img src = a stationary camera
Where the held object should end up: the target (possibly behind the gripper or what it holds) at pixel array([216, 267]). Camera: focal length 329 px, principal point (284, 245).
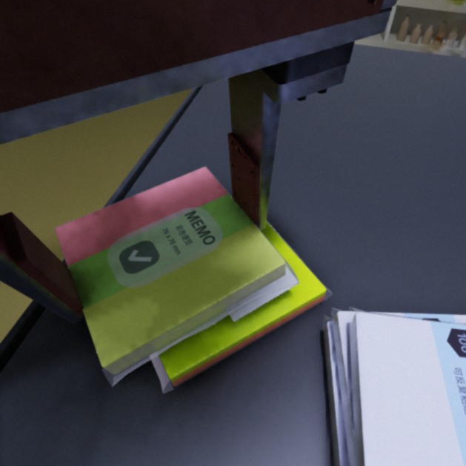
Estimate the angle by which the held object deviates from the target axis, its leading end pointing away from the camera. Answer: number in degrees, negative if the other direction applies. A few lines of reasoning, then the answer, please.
Leading end at (173, 257)
10 mm back along its center line: (167, 244)
If it were straight, that would be at (169, 243)
The difference has a component of 0.7 px towards the camera
At about 1.64 px/mm, that's 0.7 / 1.64 = 0.4 mm
Its back end leans asin(0.4 / 10) = 2° that way, so its leading end points away from the camera
So: 2

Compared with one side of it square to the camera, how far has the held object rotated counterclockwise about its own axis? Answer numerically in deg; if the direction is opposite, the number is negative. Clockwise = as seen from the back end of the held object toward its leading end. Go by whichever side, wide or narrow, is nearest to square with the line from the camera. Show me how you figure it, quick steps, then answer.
Across its leading end, its midline runs from (86, 301) to (247, 221)
Square to the camera, that would run from (84, 297) to (249, 224)
So it's rolled about 4° counterclockwise
So: 4

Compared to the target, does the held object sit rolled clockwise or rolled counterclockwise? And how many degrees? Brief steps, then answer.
Across its leading end, its midline runs from (86, 301) to (247, 221)
Matched to the target, that would run from (86, 301) to (247, 221)
So it's rolled about 0°
So: 0 degrees

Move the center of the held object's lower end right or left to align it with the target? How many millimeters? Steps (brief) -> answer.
Leading end at (173, 257), target at (216, 267)
Gap along the axis ≈ 6.5 mm
Pushed straight on, it lands at (176, 266)
Its miss has a component of 39.2 px left
Scale that way ≈ 2.15 px/mm
Offset = 39.2 / 2.15 = 18.2 mm
So: Right, 18.2 mm

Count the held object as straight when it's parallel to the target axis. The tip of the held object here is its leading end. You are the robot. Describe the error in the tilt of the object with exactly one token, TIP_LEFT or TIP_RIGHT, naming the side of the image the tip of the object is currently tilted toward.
TIP_RIGHT

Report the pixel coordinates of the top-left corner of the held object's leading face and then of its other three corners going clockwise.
(62, 235), (207, 173), (299, 283), (119, 394)

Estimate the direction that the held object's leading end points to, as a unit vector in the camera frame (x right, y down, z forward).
[0.01, 0.61, 0.79]

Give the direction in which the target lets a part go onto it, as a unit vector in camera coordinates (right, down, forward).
[-0.08, 0.67, 0.74]

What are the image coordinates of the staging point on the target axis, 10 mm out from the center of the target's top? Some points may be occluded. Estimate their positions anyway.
(214, 254)
